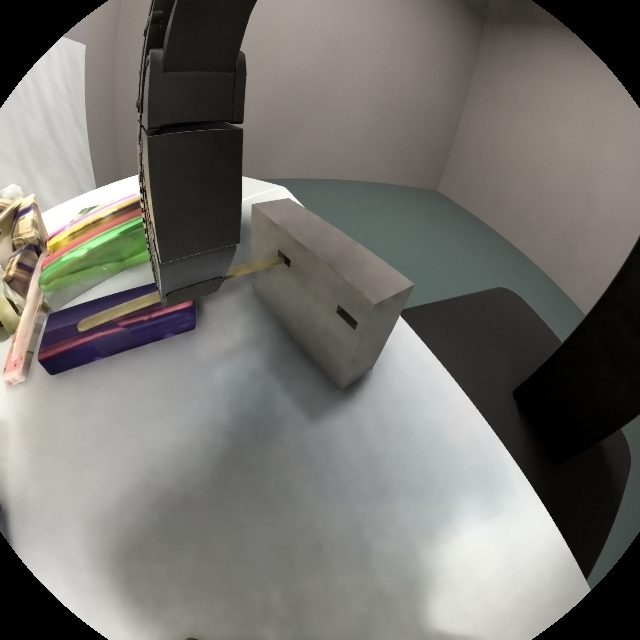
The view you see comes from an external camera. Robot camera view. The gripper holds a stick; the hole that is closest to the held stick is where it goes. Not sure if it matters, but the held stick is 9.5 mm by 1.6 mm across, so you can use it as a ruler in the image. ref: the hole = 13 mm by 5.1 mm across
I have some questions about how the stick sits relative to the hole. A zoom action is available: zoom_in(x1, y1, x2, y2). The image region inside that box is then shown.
zoom_in(210, 210, 310, 310)
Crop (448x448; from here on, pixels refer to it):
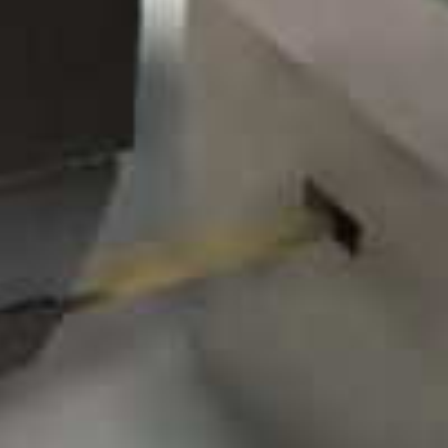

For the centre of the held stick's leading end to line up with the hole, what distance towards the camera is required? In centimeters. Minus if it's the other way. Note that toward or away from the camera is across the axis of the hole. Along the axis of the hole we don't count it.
-0.02

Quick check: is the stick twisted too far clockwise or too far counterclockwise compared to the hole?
counterclockwise

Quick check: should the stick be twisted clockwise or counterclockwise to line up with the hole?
clockwise

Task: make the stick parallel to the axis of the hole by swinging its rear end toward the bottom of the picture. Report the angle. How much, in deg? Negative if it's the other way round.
2
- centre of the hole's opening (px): (331, 216)
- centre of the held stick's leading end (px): (325, 218)
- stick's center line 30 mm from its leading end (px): (96, 280)
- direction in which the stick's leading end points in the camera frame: [0.78, -0.33, 0.54]
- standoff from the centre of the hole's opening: 0.10 cm
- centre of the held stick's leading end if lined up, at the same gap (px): (324, 218)
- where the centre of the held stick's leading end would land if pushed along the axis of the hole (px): (331, 216)
